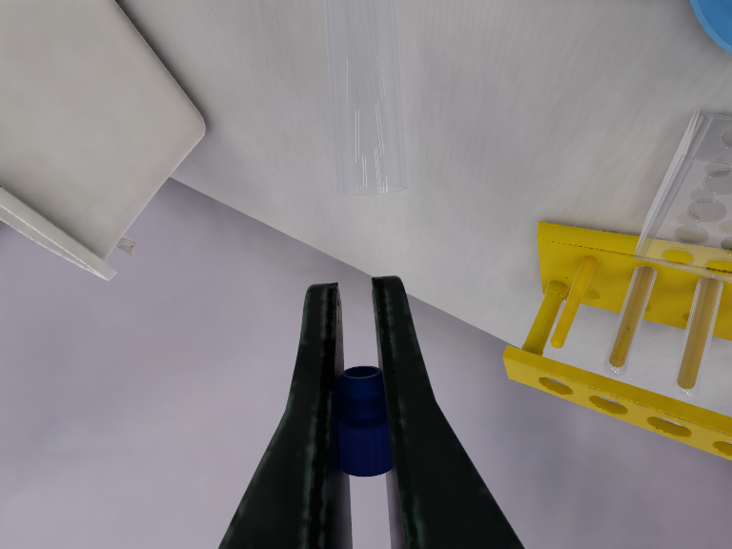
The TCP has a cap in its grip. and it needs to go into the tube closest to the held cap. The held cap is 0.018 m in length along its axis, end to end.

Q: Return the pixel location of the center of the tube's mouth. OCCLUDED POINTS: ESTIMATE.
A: [372, 190]
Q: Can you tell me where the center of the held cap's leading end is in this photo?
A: [361, 371]
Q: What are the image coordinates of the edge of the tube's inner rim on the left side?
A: [342, 192]
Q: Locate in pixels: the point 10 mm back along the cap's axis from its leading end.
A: [365, 421]
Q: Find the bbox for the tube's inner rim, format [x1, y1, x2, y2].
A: [342, 186, 403, 194]
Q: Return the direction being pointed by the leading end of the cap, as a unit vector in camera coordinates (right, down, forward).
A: [-0.07, -0.99, -0.09]
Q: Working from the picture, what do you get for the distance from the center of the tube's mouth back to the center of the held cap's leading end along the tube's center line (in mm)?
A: 33 mm
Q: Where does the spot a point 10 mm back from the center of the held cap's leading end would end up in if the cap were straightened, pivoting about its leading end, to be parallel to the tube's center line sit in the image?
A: [365, 421]
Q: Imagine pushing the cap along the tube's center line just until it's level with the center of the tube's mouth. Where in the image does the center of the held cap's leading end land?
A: [349, 197]
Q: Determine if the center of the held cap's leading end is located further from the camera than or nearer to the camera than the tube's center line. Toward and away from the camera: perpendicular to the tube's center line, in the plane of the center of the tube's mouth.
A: Further
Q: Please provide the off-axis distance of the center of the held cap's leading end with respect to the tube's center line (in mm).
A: 9 mm
